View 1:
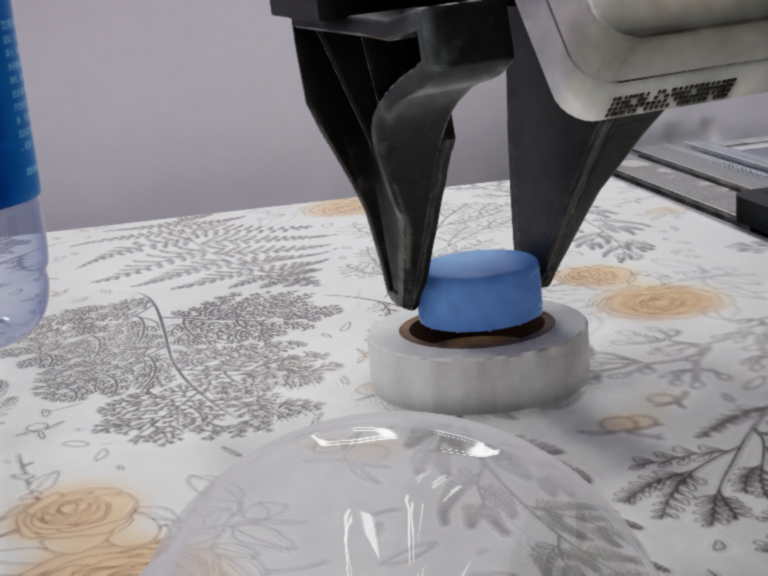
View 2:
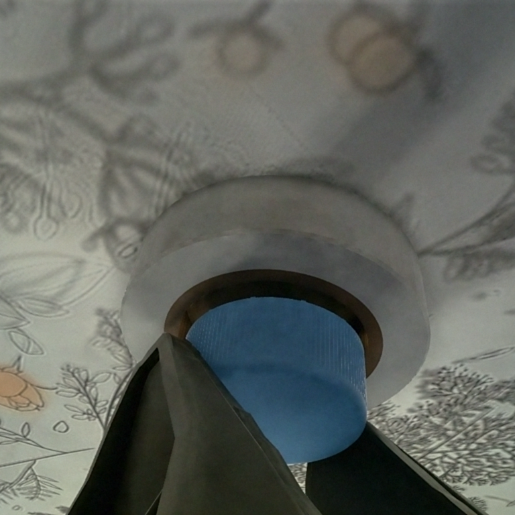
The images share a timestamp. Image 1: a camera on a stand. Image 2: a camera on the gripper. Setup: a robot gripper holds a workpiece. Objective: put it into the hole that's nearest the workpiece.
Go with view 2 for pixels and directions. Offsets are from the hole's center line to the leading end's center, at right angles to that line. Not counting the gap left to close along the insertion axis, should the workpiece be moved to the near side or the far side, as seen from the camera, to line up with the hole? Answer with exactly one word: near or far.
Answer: far
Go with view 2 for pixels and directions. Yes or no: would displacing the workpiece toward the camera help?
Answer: No
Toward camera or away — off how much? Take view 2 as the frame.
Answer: 2 mm toward the camera.
